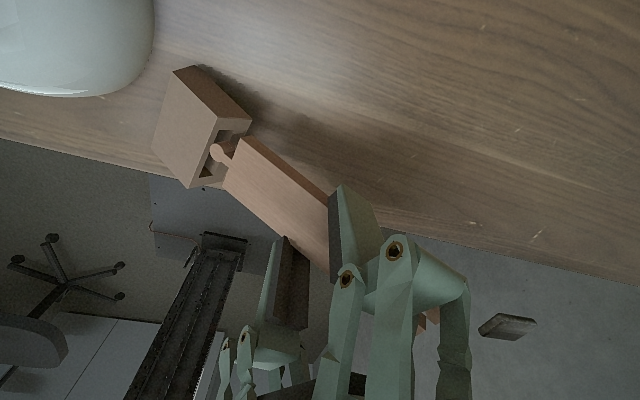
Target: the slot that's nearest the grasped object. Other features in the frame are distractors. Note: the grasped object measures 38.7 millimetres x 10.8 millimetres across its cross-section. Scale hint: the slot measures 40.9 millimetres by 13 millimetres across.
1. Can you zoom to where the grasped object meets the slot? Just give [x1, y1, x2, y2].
[170, 20, 450, 300]
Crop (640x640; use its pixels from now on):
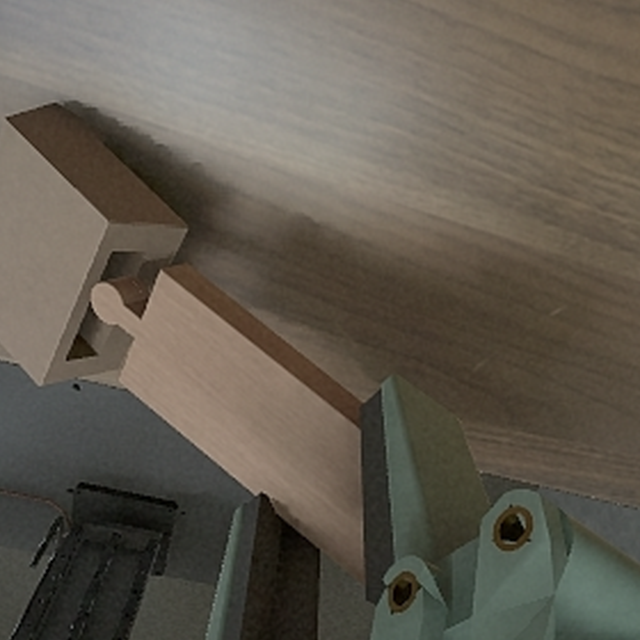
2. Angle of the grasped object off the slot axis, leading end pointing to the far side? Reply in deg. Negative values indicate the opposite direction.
-3
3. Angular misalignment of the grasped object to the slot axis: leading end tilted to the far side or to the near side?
Near side
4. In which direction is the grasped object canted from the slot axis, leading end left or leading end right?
Left
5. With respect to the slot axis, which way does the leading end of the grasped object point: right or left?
Left
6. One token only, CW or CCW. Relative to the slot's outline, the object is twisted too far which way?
CCW
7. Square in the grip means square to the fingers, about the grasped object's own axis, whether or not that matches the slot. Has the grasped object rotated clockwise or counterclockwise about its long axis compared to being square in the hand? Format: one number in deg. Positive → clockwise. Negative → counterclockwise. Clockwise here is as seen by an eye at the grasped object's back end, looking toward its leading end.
-2
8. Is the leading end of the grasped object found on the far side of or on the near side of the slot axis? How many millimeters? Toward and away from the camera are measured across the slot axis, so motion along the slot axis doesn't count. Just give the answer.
Near side, 11.1 mm
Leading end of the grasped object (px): (106, 287)
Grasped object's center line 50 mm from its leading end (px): (242, 398)
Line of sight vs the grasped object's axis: 59°
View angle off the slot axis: 57°
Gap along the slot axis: 2.7 mm
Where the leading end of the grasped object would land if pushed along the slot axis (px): (100, 281)
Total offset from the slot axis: 11.9 mm
